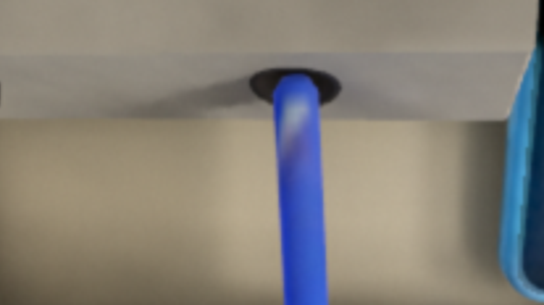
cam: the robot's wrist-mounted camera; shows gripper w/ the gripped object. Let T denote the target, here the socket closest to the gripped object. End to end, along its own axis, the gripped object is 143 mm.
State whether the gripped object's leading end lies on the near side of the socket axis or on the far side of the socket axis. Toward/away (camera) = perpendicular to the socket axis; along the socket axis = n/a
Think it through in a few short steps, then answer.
Leading end at [294, 78], socket at [296, 90]
Gap along the axis ≈ 0.1 mm
Pushed straight in, it lands at [294, 77]
Its miss has a component of 12.8 px to the near side
Scale that way ≈ 3.08 px/mm
Offset = 12.8 / 3.08 = 4.2 mm
Answer: Near side
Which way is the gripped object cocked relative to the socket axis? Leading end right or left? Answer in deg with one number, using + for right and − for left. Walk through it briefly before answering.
Leading end at [294, 78]
20 mm back along its center line: [303, 241]
If it were straight, that would be at [288, 240]
The difference has a component of 14.2 px right
At about 7.71 px/mm, that's 14.2 / 7.71 = 1.8 mm
Its tail end leans asin(1.8 / 20) = 5° that way, so its leading end points left
Answer: -5
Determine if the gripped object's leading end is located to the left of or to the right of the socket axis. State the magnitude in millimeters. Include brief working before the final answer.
Leading end at [294, 78], socket at [296, 90]
Gap along the axis ≈ 0.1 mm
Pushed straight in, it lands at [294, 77]
Its miss has a component of 2.2 px left
Scale that way ≈ 7.75 px/mm
Offset = 2.2 / 7.75 = 0.3 mm
Answer: Left, 0.3 mm
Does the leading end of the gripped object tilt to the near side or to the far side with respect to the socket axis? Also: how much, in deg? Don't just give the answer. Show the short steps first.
Leading end at [294, 78]
20 mm back along its center line: [303, 241]
If it were straight, that would be at [288, 240]
The difference has a component of 0.7 px to the far side
At about 1.45 px/mm, that's 0.7 / 1.45 = 0.5 mm
Its tail end leans asin(0.5 / 20) = 1° that way, so its leading end points to the near side
Answer: Near side, 1°
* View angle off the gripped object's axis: 70°
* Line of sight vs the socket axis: 70°
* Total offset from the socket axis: 4.2 mm
